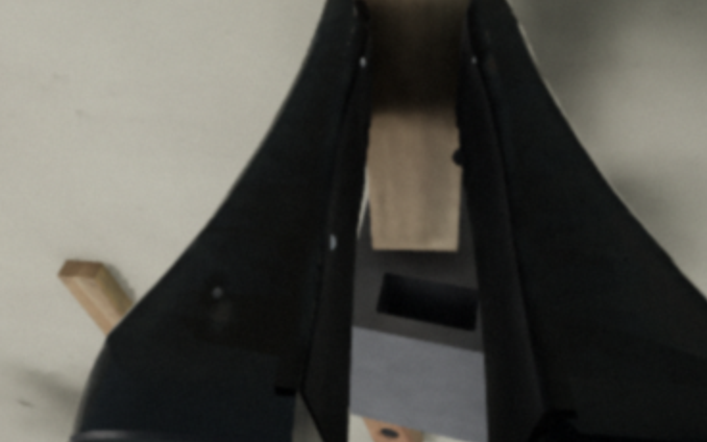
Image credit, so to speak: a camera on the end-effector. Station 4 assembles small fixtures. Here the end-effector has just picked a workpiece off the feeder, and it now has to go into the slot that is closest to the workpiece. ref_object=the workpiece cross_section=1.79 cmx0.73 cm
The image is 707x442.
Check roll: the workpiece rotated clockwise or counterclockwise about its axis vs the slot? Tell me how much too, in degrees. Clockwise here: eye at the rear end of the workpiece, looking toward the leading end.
11 degrees counterclockwise

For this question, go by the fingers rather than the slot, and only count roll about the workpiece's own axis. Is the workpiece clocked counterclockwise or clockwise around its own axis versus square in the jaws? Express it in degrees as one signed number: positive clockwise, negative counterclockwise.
-1

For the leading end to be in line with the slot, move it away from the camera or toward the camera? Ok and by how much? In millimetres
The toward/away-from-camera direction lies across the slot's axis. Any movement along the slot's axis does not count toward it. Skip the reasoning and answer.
12 mm toward

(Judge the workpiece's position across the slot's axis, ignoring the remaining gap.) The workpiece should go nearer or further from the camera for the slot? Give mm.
Nearer, 12 mm.

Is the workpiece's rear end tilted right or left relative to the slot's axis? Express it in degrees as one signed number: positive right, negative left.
+1
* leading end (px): (414,236)
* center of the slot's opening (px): (427,300)
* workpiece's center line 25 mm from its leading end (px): (413,158)
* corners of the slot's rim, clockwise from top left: (384,272), (479,289), (475,331), (375,312)
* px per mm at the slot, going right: 4.9
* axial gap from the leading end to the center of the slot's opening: 5 mm
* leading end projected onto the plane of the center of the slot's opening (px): (415,249)
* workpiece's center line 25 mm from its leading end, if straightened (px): (411,158)
